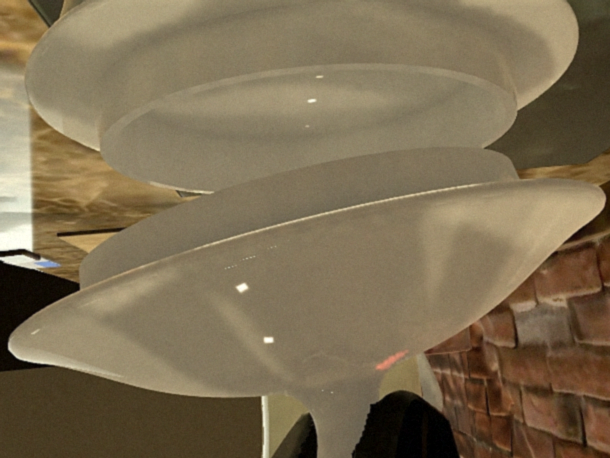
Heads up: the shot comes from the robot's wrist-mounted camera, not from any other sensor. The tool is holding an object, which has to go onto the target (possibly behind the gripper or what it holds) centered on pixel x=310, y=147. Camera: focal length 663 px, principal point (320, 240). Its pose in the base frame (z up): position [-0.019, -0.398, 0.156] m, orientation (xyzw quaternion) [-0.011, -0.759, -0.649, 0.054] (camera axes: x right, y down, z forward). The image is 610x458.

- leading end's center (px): (301, 231)
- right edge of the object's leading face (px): (506, 181)
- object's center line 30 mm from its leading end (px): (343, 399)
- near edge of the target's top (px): (306, 64)
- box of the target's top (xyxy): [103, 64, 517, 195]
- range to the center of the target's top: 12.6 cm
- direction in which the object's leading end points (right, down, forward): [-0.24, -0.95, 0.19]
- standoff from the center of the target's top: 16 mm
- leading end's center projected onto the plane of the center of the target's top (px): (293, 142)
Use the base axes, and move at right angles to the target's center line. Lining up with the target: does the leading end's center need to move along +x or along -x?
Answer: -x
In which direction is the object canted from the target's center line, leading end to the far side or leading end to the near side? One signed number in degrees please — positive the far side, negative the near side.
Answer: 2.4
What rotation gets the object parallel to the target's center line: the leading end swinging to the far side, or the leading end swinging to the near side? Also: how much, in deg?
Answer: near side, 2.4°
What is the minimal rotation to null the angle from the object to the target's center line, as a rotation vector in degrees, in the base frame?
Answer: [-3, 8, 0]
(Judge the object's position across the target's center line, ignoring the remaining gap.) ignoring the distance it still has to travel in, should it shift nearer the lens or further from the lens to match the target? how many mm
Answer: further from the lens, 4 mm
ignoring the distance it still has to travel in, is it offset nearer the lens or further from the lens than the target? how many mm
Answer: nearer the lens, 4 mm
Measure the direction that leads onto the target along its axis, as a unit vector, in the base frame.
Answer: [0.00, 0.00, -1.00]
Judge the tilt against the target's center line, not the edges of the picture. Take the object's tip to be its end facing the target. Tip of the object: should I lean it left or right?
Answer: Right.
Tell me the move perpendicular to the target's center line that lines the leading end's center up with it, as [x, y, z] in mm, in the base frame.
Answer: [-3.3, 4.0, 0.0]
